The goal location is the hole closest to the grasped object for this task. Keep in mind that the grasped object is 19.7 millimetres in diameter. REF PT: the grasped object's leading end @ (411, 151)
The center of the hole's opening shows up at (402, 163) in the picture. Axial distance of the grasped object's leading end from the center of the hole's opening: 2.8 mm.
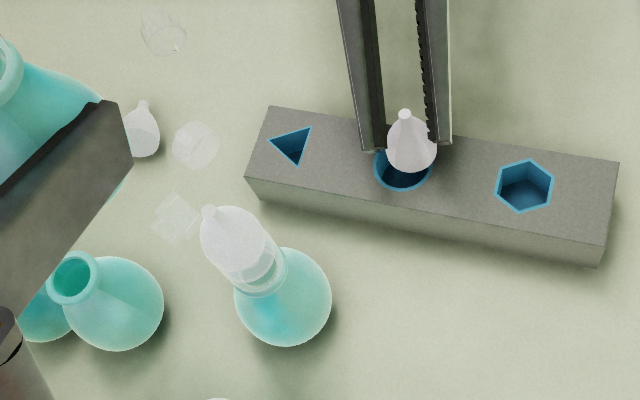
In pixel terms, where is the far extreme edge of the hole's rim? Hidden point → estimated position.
(397, 141)
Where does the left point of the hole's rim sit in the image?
(376, 169)
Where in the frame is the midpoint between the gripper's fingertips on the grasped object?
(407, 139)
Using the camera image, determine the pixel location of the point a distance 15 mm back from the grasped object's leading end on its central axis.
(407, 130)
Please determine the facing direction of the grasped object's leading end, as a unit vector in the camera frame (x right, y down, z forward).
[0.21, 0.46, 0.86]
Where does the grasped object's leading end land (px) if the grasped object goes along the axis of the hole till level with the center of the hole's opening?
(412, 154)
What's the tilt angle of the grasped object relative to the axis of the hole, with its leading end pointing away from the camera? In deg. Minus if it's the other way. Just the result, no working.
-4
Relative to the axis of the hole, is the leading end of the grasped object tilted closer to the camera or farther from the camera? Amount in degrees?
4 degrees closer
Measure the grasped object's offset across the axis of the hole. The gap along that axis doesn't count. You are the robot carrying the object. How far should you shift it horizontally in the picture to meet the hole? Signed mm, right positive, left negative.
-5 mm
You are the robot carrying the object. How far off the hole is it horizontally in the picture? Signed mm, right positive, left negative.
+5 mm
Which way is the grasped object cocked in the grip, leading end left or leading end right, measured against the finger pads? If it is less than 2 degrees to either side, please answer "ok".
ok
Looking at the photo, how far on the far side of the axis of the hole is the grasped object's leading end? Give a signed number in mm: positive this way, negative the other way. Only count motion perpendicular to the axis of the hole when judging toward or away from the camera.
3
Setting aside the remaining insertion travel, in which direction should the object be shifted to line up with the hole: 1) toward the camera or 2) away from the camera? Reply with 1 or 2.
1
